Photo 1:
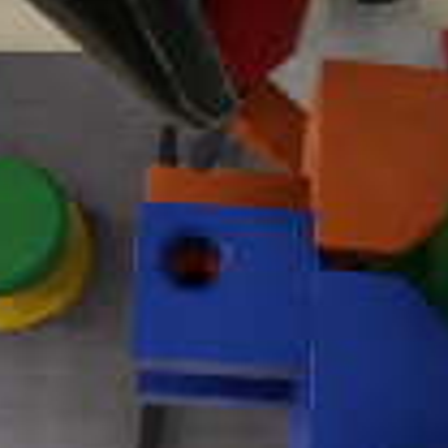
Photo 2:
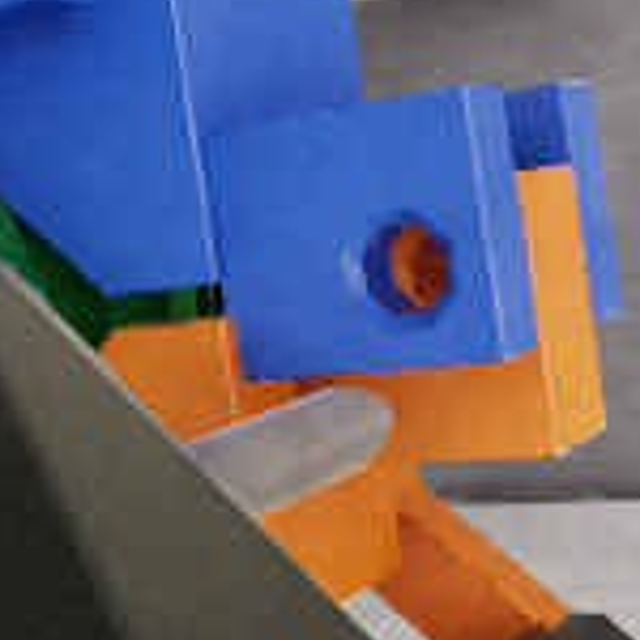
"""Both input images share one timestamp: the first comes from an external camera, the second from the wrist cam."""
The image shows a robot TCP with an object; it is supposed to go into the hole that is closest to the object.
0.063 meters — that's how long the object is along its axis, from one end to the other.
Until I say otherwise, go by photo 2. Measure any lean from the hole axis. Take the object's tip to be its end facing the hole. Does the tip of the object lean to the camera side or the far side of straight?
It leans to the camera side, by 4.5°.
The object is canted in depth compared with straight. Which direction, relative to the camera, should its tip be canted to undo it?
Away from the camera
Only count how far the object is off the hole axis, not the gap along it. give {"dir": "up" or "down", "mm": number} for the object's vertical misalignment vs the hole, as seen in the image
{"dir": "down", "mm": 10.0}
